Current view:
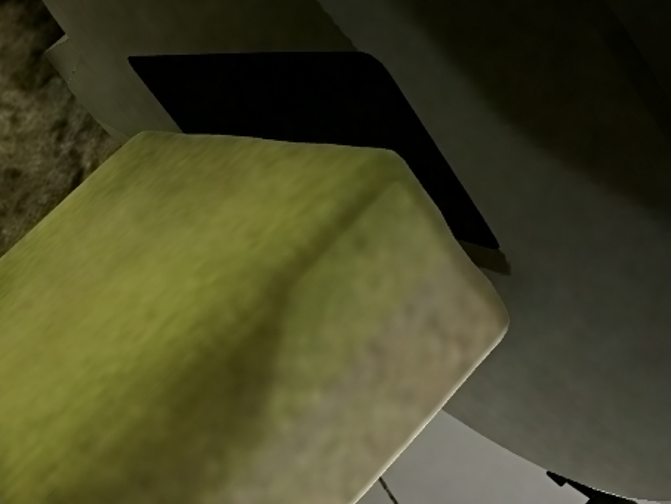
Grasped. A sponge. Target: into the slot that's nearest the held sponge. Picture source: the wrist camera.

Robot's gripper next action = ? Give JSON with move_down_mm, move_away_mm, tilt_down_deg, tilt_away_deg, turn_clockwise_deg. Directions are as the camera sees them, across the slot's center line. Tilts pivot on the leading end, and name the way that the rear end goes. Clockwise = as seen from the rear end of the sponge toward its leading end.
{"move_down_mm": -7.6, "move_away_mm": -1.7, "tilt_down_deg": -1, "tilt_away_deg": 2, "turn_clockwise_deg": 1}
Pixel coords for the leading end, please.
(290, 196)
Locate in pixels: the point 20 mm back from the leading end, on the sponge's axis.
(171, 313)
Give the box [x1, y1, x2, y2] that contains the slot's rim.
[122, 49, 505, 252]
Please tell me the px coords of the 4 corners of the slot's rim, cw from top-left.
(122, 55), (375, 49), (505, 252), (213, 170)
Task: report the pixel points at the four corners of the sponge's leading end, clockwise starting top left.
(145, 122), (405, 137), (525, 316), (230, 227)
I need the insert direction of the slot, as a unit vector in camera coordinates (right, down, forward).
[0.71, -0.68, 0.17]
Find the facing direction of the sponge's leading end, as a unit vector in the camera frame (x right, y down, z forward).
[0.70, -0.69, 0.20]
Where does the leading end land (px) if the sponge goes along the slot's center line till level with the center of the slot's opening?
(307, 179)
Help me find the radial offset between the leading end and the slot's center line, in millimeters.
8 mm
